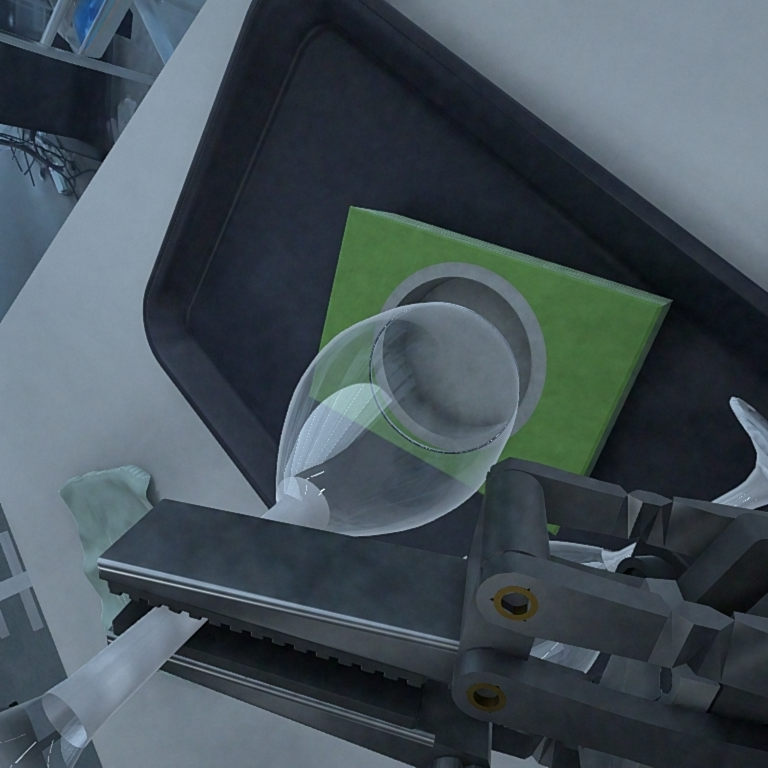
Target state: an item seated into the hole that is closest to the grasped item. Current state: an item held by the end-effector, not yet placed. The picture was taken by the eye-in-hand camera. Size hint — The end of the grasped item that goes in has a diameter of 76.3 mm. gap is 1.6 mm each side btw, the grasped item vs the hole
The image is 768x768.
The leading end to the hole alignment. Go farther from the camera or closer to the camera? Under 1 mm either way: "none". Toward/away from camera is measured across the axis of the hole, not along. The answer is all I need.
farther

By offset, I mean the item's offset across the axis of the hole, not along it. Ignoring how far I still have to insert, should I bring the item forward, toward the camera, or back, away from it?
I should bring it back.

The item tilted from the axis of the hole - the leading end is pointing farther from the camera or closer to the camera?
farther

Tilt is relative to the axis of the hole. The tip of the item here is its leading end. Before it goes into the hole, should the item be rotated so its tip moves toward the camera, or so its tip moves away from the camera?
It should be rotated so its tip moves toward the camera.

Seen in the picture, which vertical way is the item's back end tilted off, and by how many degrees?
Down, 9°

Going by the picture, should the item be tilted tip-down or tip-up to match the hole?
tip-down

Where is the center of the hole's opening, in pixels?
(450, 359)

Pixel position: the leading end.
(440, 380)

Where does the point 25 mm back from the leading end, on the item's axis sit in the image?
(419, 399)

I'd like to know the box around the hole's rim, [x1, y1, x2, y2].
[382, 276, 531, 438]

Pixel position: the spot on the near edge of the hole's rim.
(526, 332)

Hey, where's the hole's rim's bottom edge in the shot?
(478, 436)

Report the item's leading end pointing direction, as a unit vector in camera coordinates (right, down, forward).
[0.43, -0.31, 0.85]

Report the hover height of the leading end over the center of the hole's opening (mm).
21

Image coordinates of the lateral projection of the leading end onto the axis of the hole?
(430, 366)

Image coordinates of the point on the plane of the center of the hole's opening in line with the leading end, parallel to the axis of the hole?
(460, 373)

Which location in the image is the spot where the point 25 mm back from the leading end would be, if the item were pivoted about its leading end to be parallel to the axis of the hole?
(412, 391)
